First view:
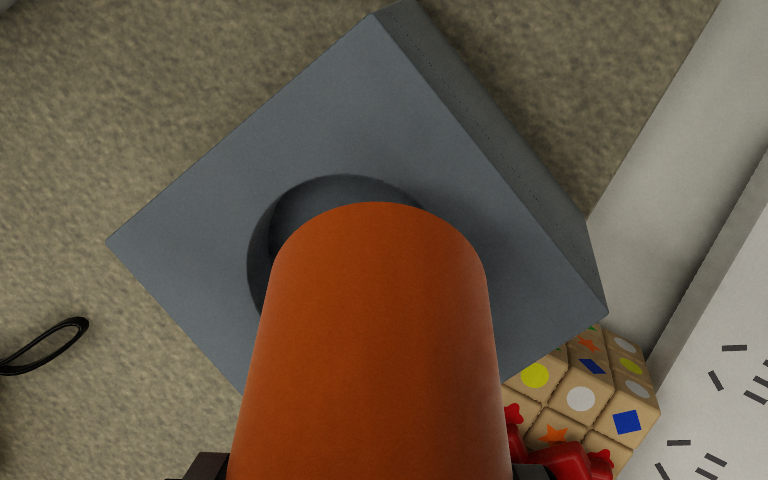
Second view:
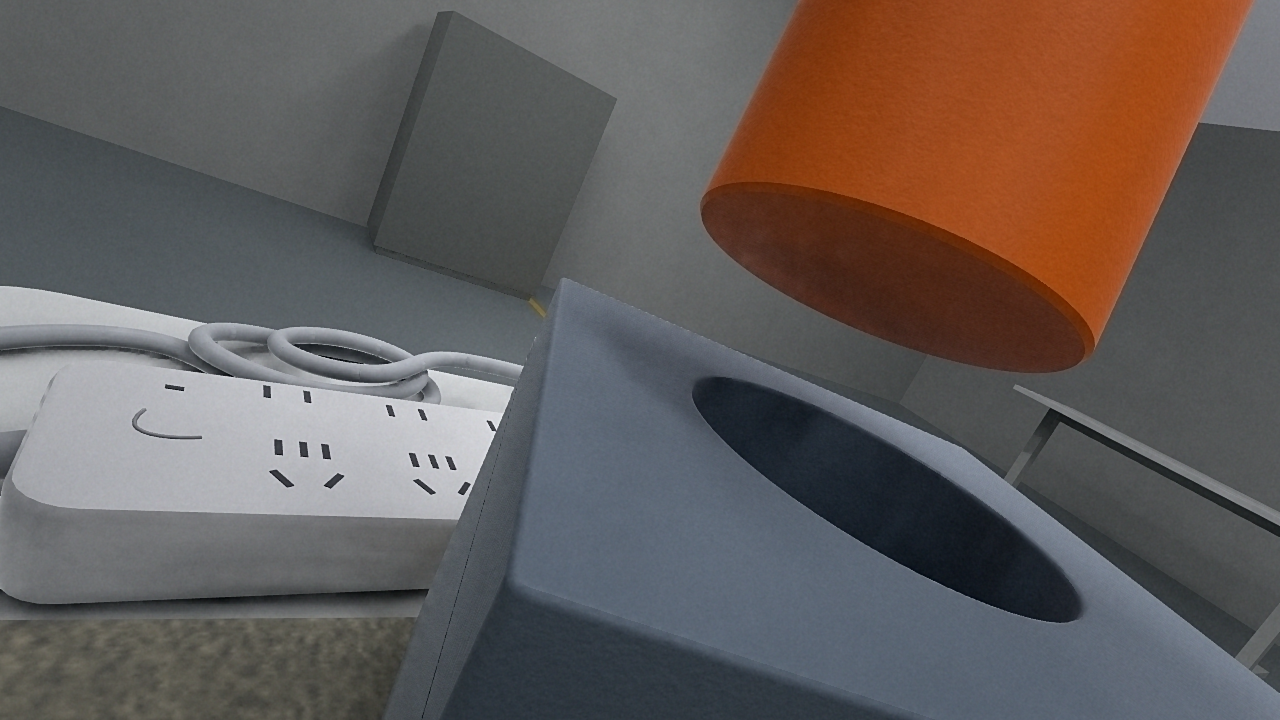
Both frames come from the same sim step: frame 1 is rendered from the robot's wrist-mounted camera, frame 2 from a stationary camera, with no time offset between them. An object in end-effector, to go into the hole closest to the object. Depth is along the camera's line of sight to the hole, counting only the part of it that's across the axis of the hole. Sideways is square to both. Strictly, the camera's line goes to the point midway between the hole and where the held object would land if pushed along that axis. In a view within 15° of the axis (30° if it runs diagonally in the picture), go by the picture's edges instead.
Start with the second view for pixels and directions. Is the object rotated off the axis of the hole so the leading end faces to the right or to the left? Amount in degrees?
4 deg right
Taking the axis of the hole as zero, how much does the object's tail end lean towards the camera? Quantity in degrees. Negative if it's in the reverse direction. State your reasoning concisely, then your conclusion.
If it were straight, the object would be seen about 90° from end-on
It's seen about 106° from end-on
Its tail end leans 106 - 90 = 16° further from the camera, so its leading end points nearer to the camera
=> -16
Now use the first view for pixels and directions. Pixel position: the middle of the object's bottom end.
[378, 293]
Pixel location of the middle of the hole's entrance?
[348, 277]
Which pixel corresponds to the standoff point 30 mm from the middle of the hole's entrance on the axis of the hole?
[323, 326]
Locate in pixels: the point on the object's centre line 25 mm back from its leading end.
[374, 368]
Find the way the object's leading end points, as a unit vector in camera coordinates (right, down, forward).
[0.02, -0.55, 0.84]
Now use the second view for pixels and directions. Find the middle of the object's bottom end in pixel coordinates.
[871, 290]
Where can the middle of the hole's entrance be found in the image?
[872, 474]
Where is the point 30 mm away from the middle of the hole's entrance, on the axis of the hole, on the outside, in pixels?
[995, 267]
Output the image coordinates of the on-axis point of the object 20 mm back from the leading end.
[938, 149]
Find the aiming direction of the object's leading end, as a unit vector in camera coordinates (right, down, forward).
[-0.44, 0.90, -0.04]
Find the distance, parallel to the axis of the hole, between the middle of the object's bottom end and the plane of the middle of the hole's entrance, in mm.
21.3 mm
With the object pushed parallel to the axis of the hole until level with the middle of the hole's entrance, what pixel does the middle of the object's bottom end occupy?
[792, 435]
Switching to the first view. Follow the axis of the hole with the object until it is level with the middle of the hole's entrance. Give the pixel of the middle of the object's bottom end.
[390, 260]
